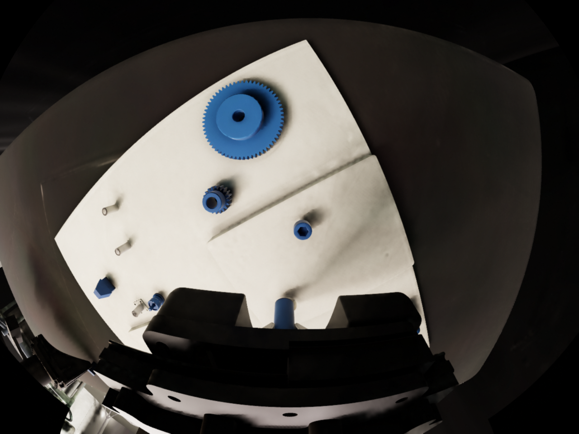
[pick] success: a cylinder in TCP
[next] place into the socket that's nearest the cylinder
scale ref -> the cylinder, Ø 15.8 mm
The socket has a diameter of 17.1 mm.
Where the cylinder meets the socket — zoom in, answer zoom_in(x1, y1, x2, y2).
zoom_in(240, 250, 340, 350)
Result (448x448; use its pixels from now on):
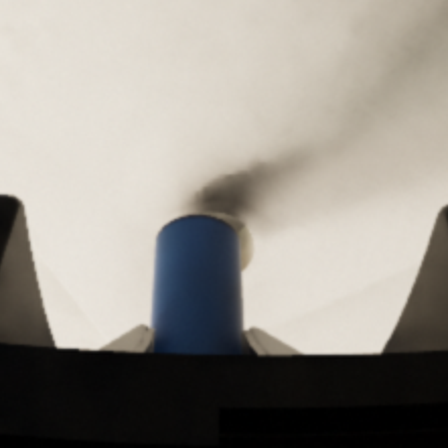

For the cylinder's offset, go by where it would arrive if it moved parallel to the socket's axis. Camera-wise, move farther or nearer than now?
Farther

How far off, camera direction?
6.4 mm too close to the camera.

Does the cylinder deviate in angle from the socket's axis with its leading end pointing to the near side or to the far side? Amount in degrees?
7° to the near side

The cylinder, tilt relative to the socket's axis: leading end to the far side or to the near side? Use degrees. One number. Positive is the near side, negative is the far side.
7
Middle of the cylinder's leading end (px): (197, 243)
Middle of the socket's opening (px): (210, 248)
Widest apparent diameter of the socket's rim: 88 px
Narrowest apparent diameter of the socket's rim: 69 px
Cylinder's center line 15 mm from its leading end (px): (197, 301)
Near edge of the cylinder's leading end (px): (197, 212)
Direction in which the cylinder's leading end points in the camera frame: [-0.01, -0.35, 0.94]
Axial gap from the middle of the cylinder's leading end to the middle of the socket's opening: 7.2 mm
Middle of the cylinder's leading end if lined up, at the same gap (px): (210, 270)
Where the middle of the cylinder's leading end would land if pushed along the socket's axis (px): (198, 222)
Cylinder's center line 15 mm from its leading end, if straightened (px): (197, 293)
